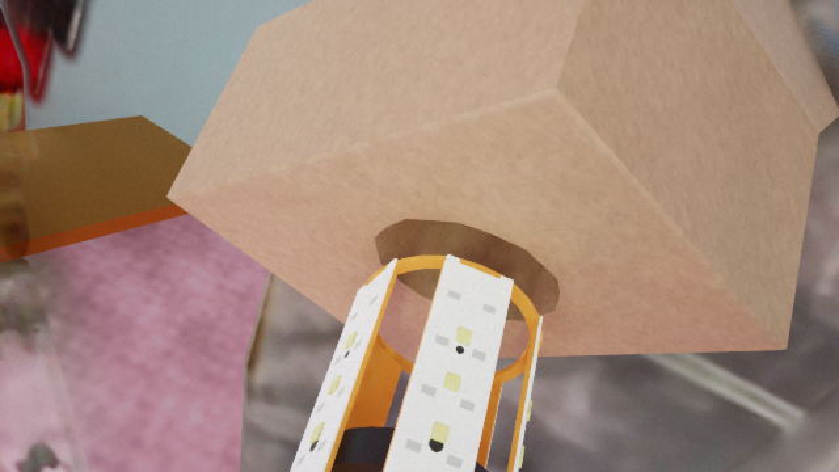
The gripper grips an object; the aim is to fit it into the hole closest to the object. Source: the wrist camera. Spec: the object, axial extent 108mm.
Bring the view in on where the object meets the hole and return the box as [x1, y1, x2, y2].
[270, 62, 680, 472]
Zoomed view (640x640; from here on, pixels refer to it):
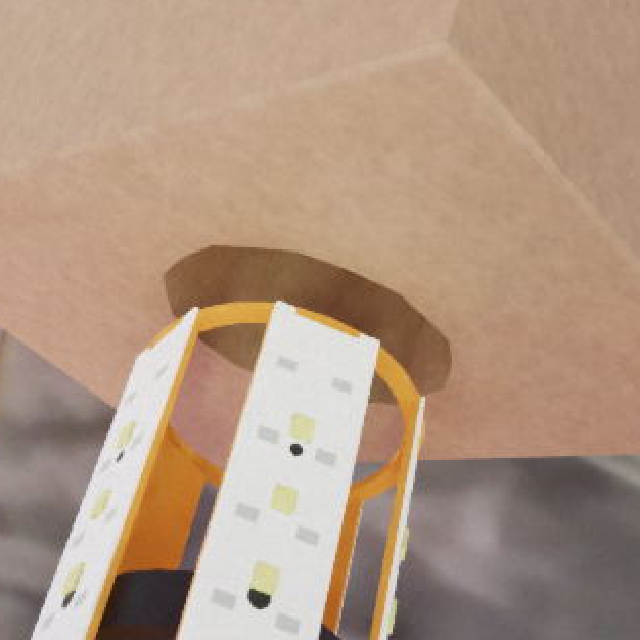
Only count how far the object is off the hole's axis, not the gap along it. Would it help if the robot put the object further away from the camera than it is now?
Yes
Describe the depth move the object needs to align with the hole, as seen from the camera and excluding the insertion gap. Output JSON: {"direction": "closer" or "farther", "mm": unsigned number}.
{"direction": "farther", "mm": 1.7}
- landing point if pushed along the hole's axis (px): (307, 325)
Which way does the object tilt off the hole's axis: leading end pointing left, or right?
left
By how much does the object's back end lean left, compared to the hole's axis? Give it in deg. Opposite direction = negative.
-3
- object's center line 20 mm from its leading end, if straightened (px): (232, 545)
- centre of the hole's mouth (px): (305, 330)
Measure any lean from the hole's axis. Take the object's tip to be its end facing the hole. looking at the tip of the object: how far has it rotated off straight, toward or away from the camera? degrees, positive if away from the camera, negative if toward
+18°
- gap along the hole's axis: 13.0 mm
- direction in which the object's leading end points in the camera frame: [0.22, -0.67, 0.71]
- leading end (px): (279, 407)
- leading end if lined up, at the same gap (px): (277, 412)
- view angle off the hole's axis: 64°
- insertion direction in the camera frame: [0.31, -0.84, 0.45]
